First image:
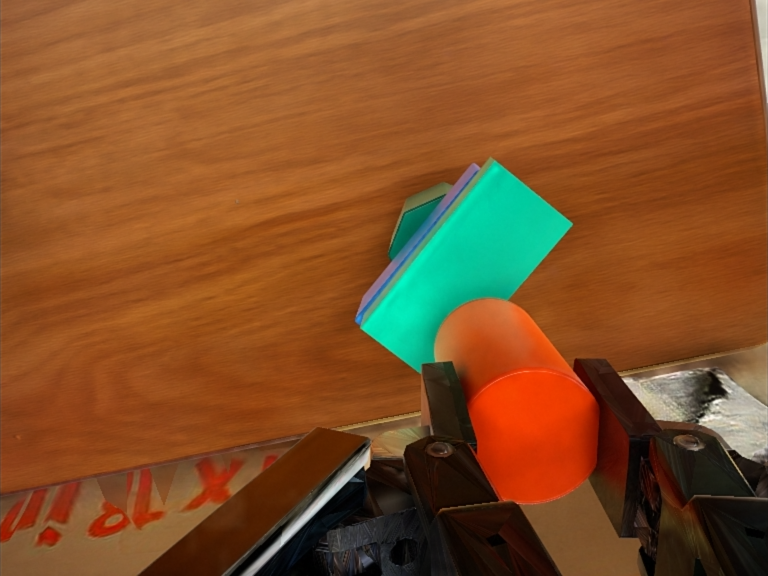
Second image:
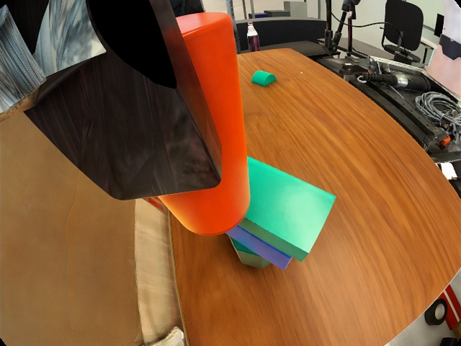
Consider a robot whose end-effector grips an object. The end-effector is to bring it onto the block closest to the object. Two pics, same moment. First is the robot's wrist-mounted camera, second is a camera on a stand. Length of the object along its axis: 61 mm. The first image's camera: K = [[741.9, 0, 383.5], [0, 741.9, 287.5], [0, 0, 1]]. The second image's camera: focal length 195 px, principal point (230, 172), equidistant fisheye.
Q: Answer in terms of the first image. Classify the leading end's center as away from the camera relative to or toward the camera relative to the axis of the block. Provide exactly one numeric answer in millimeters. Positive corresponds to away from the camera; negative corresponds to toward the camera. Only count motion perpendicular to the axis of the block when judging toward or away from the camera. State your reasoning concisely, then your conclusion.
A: The first image: leading end at (486, 348), block at (463, 277)
The second image: leading end at (212, 199), block at (259, 189)
Let g be the gap along the axis, d the offset away from the first image's camera, and s the offset to the right in the first image
s ≈ 1.2 mm
In the first image it looks 20.9 mm out along the axis: 0.23 g + 0.97 d - 0.01 s = 20.9
In the second image it looks -3.2 mm out along the axis: 0.56 g - 0.28 d - 0.78 s = -3.2
Solving: g = 6.0 mm, d = 20.1 mm
Answer: +20.1
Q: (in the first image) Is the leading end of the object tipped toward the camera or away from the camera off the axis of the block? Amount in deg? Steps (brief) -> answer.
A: If it were straight, the object would be seen about 19° from end-on
It's seen about 19° from end-on
Its rear end leans 19 - 19 = 0°
Answer: 0 degrees
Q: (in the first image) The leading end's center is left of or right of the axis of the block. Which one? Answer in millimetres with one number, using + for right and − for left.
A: +1.2
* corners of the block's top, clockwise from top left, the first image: (494, 159), (574, 223), (435, 385), (358, 327)
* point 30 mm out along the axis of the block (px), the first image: (470, 304)
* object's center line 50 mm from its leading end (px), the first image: (520, 418)
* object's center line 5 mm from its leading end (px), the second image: (209, 193)
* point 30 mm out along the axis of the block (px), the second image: (257, 135)
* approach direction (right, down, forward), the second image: [0.14, 0.63, 0.77]
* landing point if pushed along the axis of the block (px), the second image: (215, 207)
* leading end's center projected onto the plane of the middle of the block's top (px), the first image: (485, 341)
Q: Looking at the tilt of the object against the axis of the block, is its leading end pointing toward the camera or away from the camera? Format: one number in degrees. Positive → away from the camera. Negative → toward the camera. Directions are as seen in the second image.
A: +3
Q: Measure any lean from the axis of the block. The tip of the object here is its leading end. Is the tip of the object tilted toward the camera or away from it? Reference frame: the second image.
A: away
